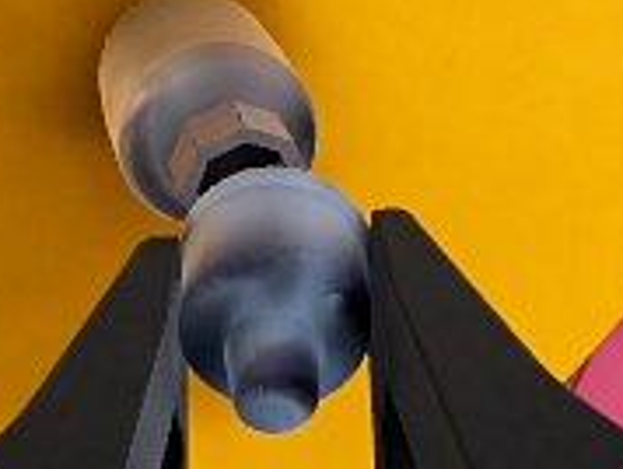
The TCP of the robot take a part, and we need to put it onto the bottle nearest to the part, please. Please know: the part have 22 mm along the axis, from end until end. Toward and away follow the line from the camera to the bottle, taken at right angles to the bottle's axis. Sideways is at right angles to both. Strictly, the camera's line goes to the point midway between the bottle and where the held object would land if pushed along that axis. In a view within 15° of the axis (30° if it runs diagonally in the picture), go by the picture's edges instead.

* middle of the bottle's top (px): (247, 190)
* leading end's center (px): (277, 250)
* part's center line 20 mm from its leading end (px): (277, 393)
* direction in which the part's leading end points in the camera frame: [0.01, -0.30, 0.95]
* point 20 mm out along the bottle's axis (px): (293, 281)
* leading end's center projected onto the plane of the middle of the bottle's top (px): (249, 196)

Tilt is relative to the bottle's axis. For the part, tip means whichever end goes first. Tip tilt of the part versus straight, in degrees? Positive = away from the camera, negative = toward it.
-1.9°

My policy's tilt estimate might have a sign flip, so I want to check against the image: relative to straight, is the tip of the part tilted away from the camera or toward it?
The tip is tilted toward the camera.

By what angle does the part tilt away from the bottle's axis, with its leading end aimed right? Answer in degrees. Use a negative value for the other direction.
+13.7

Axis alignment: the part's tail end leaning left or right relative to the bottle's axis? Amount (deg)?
left, 13.7 degrees

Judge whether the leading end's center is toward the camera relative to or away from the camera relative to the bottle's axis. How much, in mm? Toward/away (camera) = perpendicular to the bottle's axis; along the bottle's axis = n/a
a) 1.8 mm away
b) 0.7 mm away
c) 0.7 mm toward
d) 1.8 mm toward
b

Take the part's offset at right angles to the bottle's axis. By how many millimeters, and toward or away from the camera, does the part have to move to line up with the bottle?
0.7 mm toward the camera.
